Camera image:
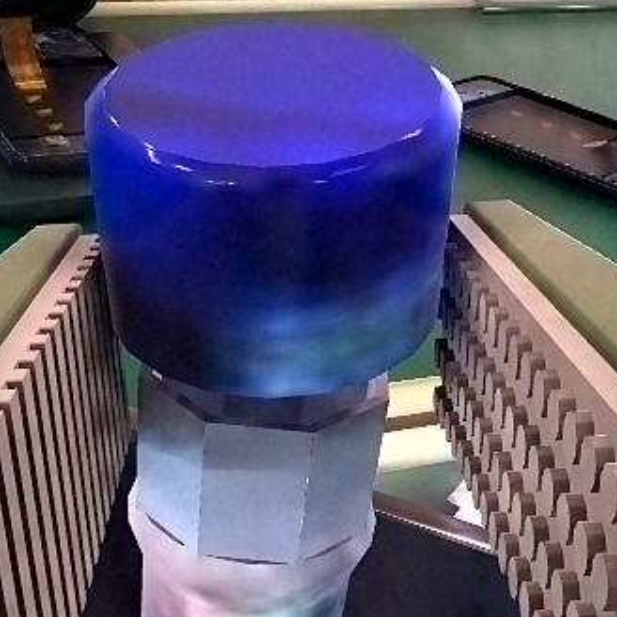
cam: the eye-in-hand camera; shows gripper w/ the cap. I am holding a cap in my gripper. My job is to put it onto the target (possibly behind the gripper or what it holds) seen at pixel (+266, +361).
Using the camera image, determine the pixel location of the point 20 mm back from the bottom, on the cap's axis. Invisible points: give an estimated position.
[272, 105]
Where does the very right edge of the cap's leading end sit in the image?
[440, 300]
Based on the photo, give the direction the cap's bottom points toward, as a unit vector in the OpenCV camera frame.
[0.02, 0.69, 0.73]
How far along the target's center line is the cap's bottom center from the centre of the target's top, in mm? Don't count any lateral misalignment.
8.9 mm
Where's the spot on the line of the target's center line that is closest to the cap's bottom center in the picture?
[274, 287]
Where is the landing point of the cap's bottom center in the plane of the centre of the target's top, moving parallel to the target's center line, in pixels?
[265, 371]
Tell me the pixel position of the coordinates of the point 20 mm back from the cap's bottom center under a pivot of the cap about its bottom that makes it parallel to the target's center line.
[292, 97]
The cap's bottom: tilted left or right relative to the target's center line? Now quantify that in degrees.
right, 5°
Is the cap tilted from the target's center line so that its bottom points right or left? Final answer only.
right
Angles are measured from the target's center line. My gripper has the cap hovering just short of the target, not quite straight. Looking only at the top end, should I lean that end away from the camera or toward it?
Away from the camera.
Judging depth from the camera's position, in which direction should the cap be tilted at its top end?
Away from the camera's position
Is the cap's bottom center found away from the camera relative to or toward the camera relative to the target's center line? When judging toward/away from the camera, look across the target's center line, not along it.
toward
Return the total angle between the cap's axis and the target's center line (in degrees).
8°
